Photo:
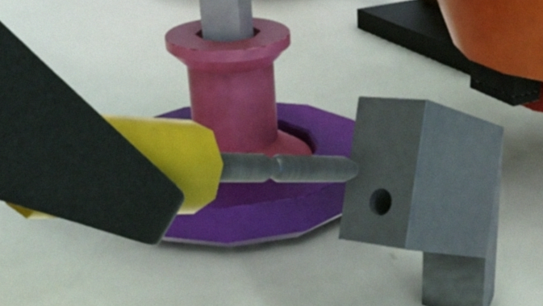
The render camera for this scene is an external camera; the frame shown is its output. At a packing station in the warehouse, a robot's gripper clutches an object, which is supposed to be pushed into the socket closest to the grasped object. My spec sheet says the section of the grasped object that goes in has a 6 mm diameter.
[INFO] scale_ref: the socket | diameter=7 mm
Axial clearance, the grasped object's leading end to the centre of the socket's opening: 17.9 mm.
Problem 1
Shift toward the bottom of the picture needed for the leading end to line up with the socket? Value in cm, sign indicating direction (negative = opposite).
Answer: 0.66
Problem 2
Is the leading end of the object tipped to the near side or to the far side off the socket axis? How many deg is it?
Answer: near side, 4°
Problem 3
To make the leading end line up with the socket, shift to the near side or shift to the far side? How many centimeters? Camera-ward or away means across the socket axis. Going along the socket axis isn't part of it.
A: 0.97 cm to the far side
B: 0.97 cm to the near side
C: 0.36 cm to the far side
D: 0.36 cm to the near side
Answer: C
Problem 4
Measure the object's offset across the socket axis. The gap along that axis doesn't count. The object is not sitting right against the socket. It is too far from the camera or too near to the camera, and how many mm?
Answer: Too near to the camera, by 3.6 mm.
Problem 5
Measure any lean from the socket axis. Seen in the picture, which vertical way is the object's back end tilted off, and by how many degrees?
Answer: Down, 7°
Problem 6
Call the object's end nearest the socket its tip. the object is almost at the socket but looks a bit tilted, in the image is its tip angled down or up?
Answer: its tip is angled up.
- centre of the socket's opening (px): (380, 201)
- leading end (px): (354, 169)
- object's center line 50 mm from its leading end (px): (183, 166)
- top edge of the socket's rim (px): (383, 188)
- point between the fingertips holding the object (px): (129, 200)
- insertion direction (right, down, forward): [0.55, 0.09, 0.83]
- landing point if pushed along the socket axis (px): (396, 178)
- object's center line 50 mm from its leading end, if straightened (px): (198, 135)
